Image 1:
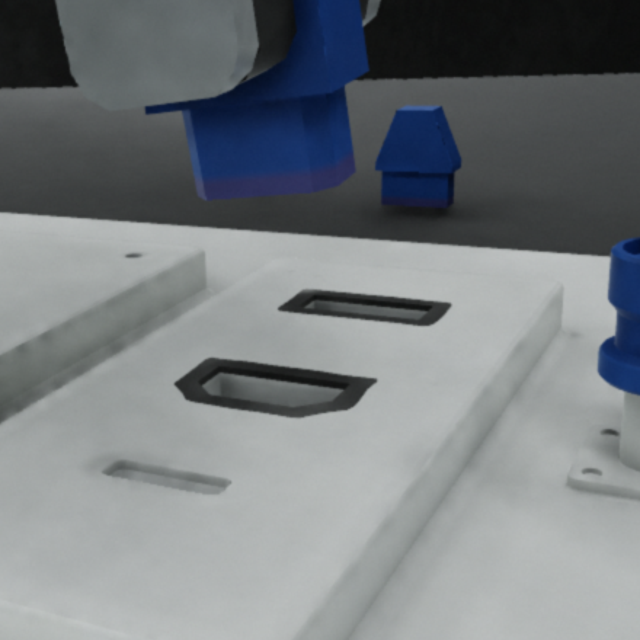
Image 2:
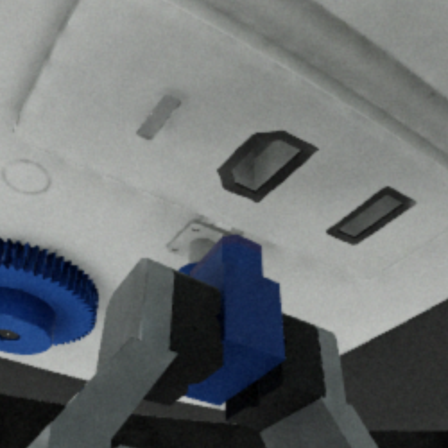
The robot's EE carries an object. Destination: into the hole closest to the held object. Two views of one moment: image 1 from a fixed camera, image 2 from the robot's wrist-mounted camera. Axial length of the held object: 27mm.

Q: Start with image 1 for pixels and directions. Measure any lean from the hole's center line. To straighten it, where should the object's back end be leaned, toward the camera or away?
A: It should be leaned away from the camera.
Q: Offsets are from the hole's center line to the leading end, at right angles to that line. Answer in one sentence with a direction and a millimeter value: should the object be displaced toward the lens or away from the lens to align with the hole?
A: It should be displaced 9.3 mm away from the lens.
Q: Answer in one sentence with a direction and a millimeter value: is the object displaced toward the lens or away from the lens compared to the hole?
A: It is displaced 9.3 mm toward the lens.
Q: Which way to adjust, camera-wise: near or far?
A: Far.
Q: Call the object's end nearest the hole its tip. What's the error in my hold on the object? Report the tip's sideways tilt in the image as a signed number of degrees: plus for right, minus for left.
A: 8°
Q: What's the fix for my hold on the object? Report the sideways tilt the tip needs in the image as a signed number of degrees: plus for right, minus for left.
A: -8°
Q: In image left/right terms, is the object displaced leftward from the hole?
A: No
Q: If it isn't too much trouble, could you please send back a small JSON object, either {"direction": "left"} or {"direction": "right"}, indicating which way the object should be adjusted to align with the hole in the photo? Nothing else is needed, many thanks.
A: {"direction": "left"}
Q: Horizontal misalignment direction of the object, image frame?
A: right
